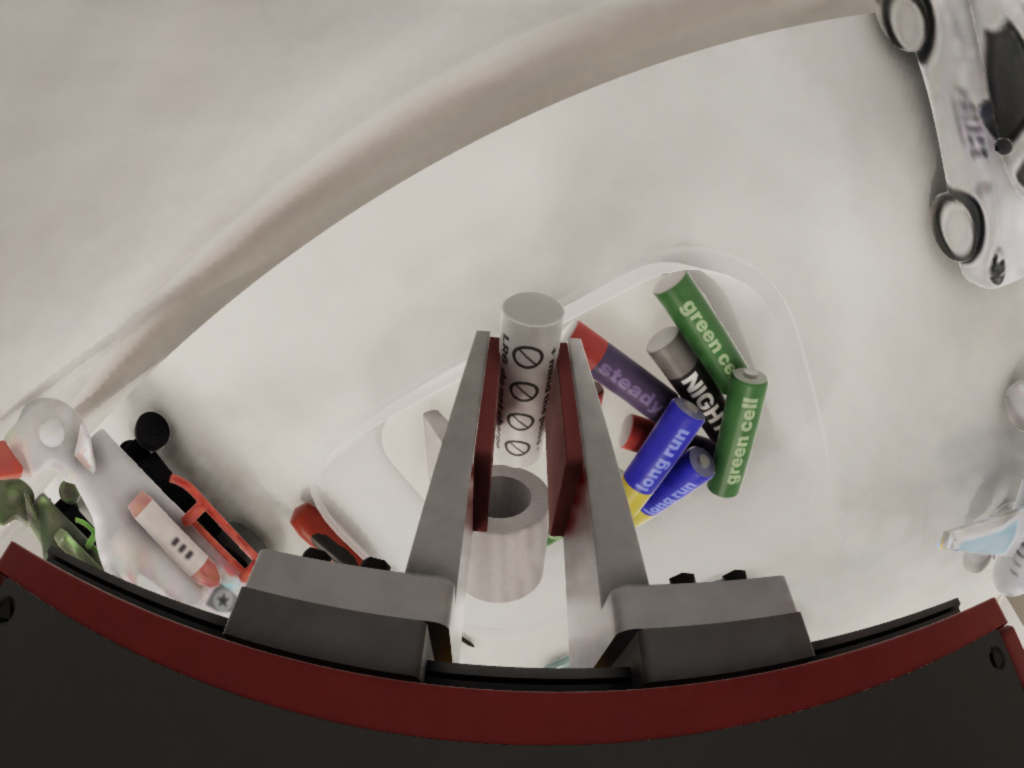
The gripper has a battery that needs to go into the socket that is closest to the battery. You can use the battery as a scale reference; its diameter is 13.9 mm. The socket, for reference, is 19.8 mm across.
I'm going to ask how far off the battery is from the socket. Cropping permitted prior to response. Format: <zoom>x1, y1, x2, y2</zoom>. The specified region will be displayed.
<zoom>380, 290, 680, 590</zoom>
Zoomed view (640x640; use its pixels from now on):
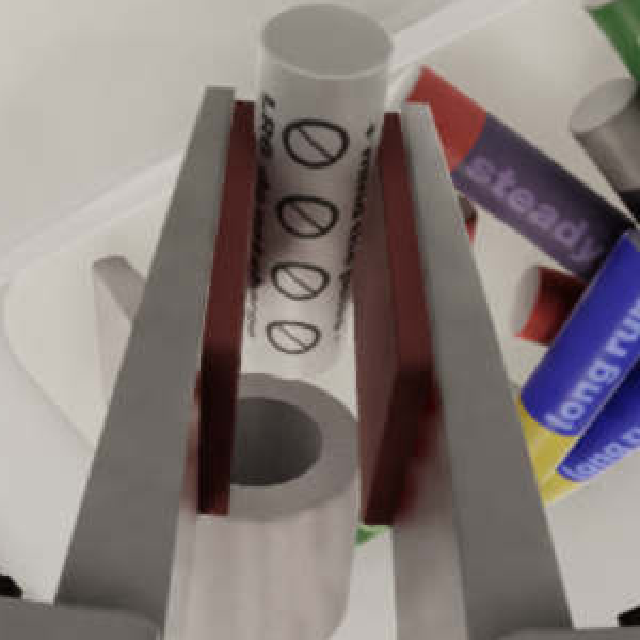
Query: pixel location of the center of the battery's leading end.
(291, 349)
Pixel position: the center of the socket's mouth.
(255, 439)
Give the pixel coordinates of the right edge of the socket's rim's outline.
(323, 441)
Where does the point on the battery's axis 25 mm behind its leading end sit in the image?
(307, 215)
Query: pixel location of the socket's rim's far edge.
(257, 396)
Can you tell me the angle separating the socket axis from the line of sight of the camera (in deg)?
48.2
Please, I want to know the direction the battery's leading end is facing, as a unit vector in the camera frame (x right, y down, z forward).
[-0.07, 0.74, 0.67]
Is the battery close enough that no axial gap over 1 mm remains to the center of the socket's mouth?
No
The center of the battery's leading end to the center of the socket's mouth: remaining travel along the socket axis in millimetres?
16.4 mm
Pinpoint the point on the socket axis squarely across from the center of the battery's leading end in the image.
(257, 350)
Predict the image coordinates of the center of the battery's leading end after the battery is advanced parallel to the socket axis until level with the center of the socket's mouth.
(287, 438)
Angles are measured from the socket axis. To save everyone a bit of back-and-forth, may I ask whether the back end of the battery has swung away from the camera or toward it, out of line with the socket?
Toward
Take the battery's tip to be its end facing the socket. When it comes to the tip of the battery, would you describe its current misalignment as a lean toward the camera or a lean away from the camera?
Away
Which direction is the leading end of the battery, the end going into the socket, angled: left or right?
left
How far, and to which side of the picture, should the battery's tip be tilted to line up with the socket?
2.2° to the right
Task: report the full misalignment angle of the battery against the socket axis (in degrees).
14.5
